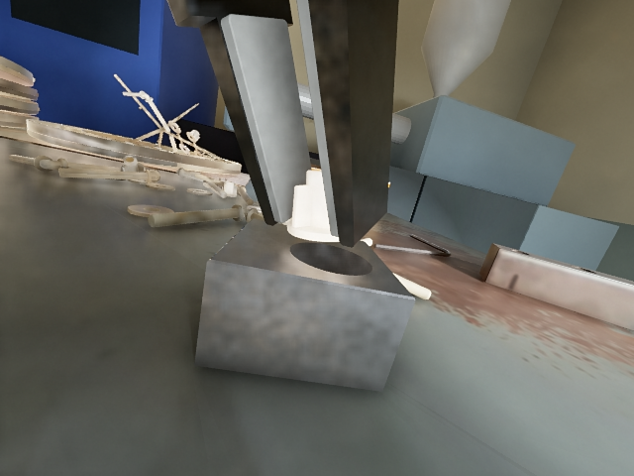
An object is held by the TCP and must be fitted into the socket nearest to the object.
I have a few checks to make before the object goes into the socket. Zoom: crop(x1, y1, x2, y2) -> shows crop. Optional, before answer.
crop(220, 150, 390, 320)
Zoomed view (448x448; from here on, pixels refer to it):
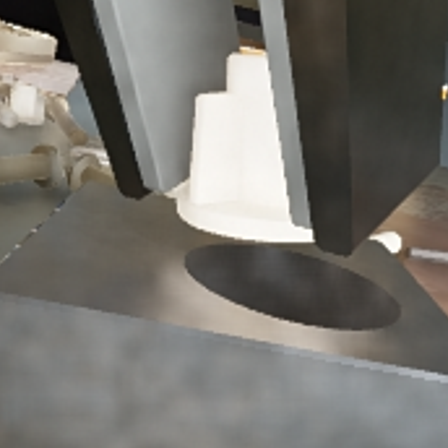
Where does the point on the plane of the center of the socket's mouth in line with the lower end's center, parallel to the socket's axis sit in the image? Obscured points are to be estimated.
(260, 273)
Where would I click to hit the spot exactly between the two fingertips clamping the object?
(271, 175)
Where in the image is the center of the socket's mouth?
(292, 281)
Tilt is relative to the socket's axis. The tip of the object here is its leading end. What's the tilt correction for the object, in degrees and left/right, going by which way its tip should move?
10.2° left
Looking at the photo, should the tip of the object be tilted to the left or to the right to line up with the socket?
To the left.
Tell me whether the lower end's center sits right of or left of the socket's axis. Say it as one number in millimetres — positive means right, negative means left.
-4.1
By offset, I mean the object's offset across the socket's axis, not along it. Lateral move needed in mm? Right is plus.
4.1 mm
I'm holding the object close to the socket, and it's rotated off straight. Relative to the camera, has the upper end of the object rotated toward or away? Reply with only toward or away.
toward
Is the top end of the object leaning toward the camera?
Yes
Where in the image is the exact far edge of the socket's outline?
(297, 252)
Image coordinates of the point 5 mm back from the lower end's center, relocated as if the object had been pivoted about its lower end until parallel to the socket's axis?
(284, 173)
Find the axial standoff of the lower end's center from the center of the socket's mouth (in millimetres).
8.0
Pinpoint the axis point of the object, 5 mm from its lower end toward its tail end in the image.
(276, 172)
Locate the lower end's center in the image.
(274, 212)
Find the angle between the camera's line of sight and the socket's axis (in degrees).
72.3
